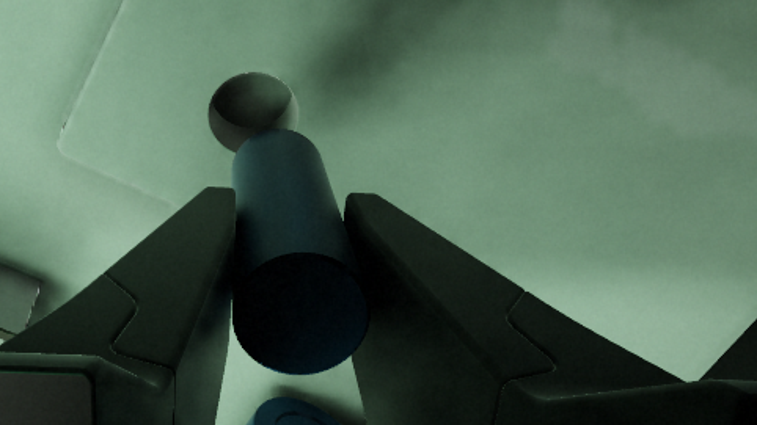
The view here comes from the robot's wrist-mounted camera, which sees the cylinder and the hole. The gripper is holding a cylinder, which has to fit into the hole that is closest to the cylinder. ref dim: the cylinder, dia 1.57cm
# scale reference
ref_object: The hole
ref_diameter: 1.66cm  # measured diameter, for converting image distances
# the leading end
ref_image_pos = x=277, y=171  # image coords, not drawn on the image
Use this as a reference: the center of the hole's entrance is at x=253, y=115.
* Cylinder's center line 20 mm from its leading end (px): x=284, y=217
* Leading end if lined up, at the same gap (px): x=256, y=152
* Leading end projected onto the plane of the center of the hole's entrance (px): x=271, y=132
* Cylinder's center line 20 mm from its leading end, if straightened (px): x=285, y=230
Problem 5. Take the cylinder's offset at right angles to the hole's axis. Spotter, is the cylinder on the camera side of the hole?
No
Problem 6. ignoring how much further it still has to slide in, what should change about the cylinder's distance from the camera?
make it closer
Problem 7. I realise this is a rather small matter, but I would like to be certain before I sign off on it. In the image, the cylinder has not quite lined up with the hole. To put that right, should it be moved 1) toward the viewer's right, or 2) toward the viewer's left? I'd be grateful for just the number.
2
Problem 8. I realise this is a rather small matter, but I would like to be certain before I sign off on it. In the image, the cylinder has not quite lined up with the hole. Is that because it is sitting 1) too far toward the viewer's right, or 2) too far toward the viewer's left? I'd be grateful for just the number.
1
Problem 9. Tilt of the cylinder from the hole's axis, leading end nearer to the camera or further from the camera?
Further
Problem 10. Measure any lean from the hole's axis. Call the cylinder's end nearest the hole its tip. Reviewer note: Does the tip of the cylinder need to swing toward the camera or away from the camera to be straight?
The tip needs to swing 6° toward the camera.
